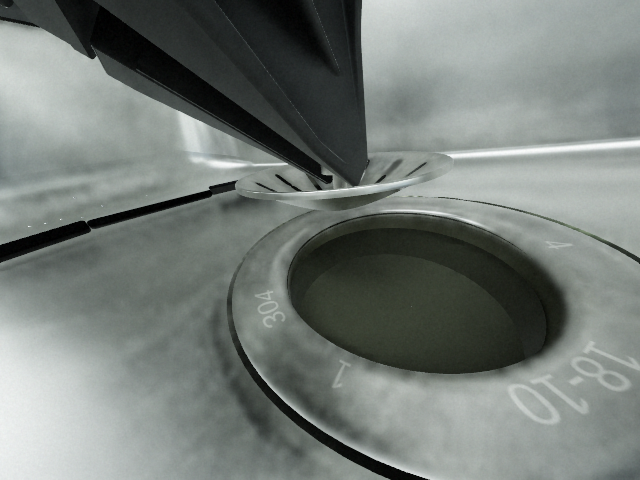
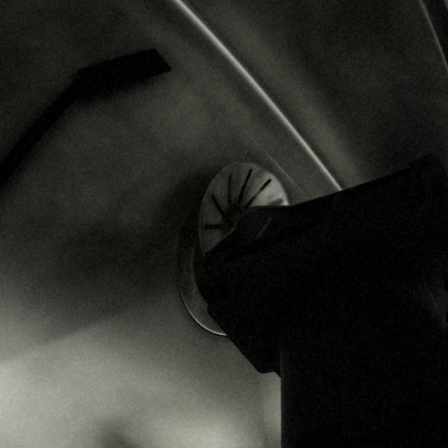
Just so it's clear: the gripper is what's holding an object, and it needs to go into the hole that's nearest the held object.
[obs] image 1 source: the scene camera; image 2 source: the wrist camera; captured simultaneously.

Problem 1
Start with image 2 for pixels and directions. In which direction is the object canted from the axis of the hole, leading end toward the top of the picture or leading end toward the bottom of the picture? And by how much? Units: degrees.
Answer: 0°
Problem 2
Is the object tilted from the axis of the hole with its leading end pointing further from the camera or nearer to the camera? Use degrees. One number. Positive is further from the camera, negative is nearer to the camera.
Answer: -1
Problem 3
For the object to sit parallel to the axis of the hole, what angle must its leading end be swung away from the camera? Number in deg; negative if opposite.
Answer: 1
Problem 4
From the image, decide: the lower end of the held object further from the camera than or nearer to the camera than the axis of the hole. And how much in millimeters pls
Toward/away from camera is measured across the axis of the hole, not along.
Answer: 21.0 mm nearer
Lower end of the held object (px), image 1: (340, 203)
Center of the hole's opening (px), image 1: (395, 242)
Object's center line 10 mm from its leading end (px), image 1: (338, 181)
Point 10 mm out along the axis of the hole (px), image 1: (396, 216)
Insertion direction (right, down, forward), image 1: [0.13, 0.88, 0.46]
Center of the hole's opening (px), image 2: (245, 258)
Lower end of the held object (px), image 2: (236, 225)
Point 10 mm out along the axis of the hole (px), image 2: (255, 260)
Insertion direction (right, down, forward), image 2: [-0.64, -0.08, 0.77]
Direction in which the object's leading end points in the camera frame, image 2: [-0.65, -0.08, 0.76]
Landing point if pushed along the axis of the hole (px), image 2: (227, 224)
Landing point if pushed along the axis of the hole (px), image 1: (341, 221)
